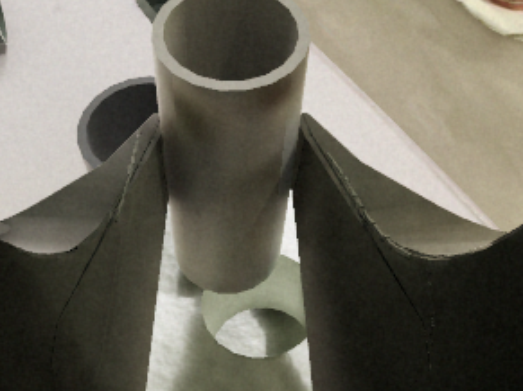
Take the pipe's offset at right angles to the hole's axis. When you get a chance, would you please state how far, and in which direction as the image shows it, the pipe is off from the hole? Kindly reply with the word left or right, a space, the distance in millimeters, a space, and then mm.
left 7.3 mm
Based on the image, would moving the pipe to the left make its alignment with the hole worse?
Yes
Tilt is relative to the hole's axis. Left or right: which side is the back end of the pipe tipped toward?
Right
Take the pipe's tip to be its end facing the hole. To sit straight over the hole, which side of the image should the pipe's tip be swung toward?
Right
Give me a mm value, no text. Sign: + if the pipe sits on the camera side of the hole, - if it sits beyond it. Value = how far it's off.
-14.6
